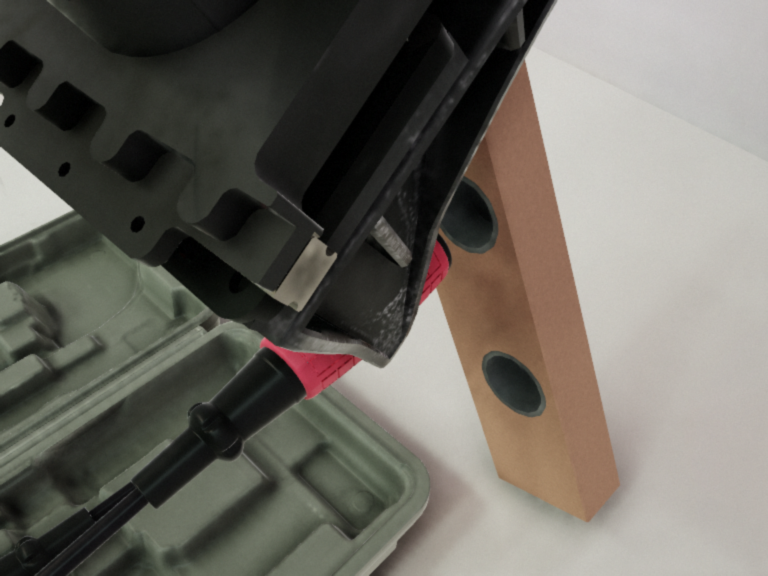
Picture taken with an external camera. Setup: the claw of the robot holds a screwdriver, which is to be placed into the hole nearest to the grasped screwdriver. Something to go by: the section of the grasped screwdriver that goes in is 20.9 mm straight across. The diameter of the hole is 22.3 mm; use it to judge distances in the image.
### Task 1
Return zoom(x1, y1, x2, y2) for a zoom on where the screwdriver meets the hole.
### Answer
zoom(180, 90, 540, 450)
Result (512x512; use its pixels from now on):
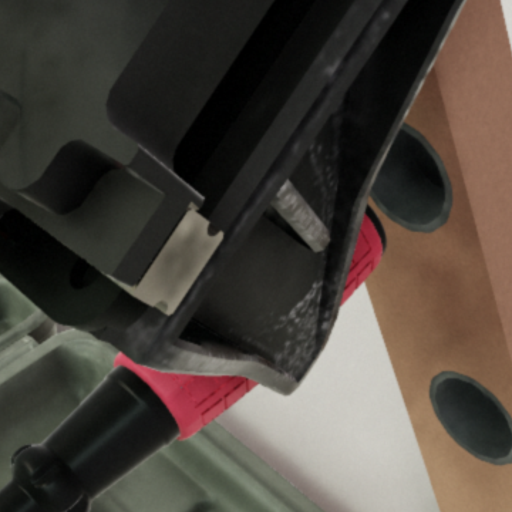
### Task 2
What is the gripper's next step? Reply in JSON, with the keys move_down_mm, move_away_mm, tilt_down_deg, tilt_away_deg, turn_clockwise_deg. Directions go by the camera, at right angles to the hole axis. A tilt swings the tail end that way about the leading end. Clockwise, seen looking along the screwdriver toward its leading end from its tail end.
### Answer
{"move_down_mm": -2.0, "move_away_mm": -3.1, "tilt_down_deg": -6, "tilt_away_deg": -4, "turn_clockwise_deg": 0}
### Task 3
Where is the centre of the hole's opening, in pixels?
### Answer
(401, 176)
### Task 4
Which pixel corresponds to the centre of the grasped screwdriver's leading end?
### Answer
(357, 217)
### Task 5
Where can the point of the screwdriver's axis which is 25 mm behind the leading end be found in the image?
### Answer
(270, 294)
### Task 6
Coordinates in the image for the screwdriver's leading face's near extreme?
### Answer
(377, 205)
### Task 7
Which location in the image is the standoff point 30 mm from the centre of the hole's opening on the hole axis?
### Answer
(294, 248)
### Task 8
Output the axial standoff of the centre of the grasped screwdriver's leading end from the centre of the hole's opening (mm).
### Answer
12.3
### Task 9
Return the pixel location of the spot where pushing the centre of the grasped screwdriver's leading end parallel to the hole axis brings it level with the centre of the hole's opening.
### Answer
(399, 189)
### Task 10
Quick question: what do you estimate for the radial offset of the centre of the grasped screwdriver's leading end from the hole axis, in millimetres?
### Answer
3.7
